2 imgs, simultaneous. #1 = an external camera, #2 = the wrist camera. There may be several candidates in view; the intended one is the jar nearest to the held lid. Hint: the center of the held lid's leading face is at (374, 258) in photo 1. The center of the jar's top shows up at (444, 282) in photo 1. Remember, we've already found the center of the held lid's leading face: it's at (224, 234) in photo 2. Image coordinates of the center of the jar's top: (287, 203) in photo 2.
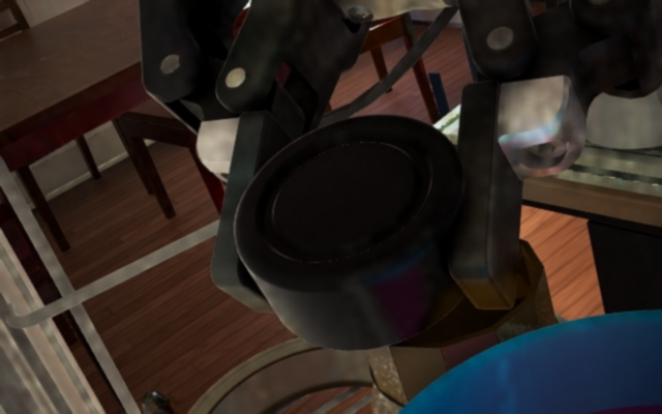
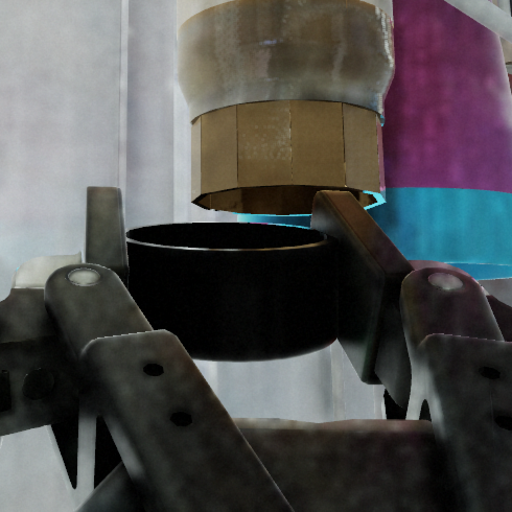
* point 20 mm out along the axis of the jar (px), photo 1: (418, 195)
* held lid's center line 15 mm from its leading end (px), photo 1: (350, 206)
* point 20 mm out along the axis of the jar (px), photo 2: (290, 305)
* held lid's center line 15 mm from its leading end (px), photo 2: (224, 309)
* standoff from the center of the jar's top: 6.6 mm
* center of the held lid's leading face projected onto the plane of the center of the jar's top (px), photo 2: (224, 201)
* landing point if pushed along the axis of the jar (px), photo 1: (383, 284)
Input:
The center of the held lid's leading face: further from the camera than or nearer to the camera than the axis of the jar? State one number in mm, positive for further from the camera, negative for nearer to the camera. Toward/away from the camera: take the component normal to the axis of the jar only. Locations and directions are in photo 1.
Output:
5.5
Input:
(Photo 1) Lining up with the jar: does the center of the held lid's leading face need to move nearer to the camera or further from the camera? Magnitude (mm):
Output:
nearer, 5.5 mm
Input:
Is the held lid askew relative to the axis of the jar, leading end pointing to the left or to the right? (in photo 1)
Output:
right
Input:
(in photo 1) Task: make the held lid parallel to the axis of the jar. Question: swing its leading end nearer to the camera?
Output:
yes
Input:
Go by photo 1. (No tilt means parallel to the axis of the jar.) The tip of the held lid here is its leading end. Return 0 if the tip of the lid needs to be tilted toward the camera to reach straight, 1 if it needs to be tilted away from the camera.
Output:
0
